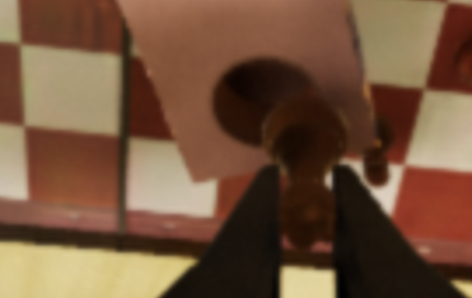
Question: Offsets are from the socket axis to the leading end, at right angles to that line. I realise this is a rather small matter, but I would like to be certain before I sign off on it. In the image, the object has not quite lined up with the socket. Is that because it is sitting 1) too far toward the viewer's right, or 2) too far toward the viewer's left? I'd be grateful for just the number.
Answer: 1
